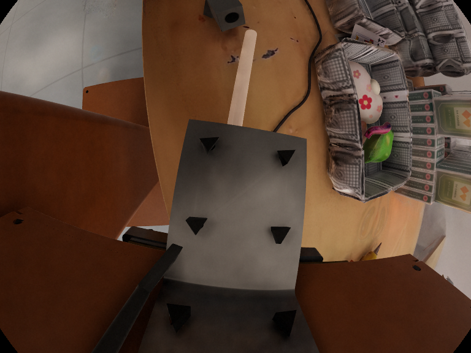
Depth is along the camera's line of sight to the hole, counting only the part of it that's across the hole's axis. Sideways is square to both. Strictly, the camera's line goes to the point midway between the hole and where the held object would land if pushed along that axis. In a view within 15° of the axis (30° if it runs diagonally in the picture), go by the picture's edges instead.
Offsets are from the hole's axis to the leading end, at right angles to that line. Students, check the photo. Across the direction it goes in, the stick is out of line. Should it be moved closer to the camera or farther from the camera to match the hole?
Closer

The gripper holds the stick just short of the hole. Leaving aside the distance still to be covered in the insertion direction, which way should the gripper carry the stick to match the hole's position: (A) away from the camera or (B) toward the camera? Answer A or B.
B

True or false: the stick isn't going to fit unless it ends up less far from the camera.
True

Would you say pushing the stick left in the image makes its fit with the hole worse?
No

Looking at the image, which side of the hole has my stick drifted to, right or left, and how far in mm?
Right, 7 mm

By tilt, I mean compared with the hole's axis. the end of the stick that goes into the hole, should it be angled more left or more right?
left

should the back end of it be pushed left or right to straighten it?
right
